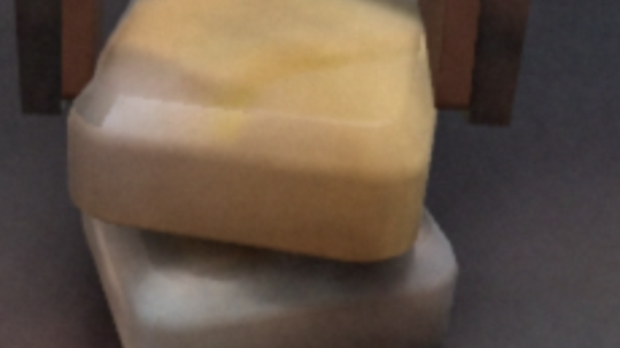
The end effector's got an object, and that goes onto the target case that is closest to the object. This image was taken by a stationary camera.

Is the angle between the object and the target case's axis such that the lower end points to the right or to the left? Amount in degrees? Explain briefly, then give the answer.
Lower end at (260, 153)
10 mm back along its center line: (266, 66)
If it were straight, that would be at (265, 69)
The difference has a component of 0.6 px to the right
At about 10.29 px/mm, that's 0.6 / 10.29 = 0.1 mm
Its top leans asin(0.1 / 10) = 1° that way, so its lower end points to the left
So: left, 1°
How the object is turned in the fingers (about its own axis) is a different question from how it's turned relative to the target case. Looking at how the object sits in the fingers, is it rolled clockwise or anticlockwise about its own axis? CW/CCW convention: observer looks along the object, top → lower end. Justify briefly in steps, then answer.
Across its lower end, its midline runs from (102, 131) to (427, 175)
Square in the fingers, that would run from (97, 149) to (426, 157)
So it's rolled about 12° clockwise
So: clockwise
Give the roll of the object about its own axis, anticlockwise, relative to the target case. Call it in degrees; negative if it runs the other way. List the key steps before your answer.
Across its lower end, its midline runs from (102, 131) to (427, 175)
Matched to the target case, that would run from (100, 173) to (414, 133)
So it's rolled about 27° clockwise
So: -27
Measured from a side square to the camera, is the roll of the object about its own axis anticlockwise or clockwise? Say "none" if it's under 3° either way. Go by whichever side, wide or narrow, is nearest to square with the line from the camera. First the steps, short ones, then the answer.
Across its lower end, its midline runs from (102, 131) to (427, 175)
Square to the camera, that would run from (98, 142) to (427, 163)
So it's rolled about 8° clockwise
So: clockwise
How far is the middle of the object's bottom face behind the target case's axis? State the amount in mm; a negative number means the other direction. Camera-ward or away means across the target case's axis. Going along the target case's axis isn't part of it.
-0.6
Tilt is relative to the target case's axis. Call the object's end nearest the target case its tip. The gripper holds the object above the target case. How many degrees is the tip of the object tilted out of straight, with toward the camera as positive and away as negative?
+3°
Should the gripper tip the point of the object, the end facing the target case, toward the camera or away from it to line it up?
Away from it
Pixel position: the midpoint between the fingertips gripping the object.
(259, 89)
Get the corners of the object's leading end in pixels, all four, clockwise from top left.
(141, 57), (439, 93), (412, 275), (56, 221)
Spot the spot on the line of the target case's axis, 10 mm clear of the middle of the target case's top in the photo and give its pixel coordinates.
(265, 95)
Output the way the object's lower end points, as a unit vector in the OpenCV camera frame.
[0.01, 0.81, 0.58]
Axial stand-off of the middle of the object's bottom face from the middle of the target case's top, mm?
3.4 mm
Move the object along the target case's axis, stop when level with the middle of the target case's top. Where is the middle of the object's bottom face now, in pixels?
(258, 180)
